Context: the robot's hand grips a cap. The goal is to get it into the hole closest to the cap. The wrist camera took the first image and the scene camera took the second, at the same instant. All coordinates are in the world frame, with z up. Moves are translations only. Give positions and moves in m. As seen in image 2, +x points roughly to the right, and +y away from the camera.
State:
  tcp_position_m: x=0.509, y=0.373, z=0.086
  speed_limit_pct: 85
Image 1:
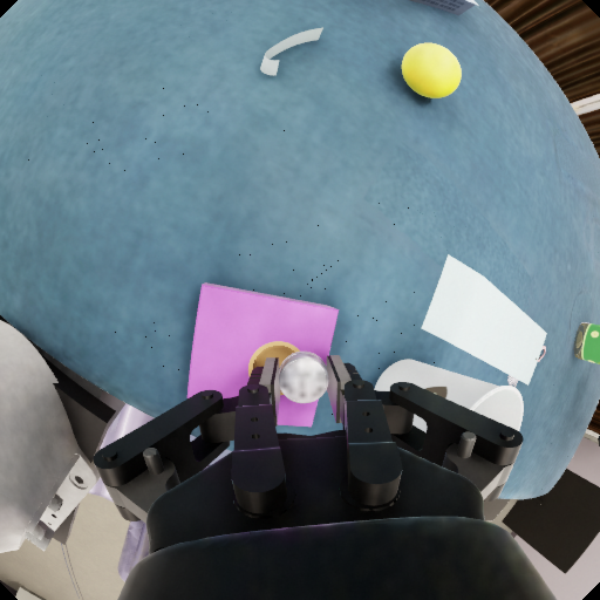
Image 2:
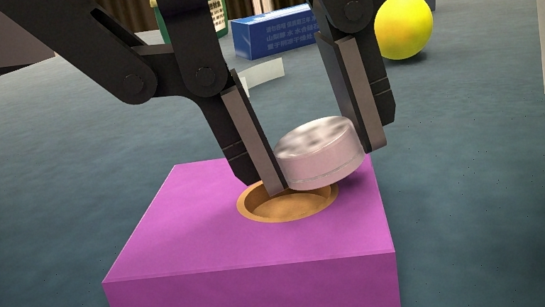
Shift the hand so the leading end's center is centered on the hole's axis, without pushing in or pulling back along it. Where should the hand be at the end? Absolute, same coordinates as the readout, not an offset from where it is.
x=0.495, y=0.371, z=0.086
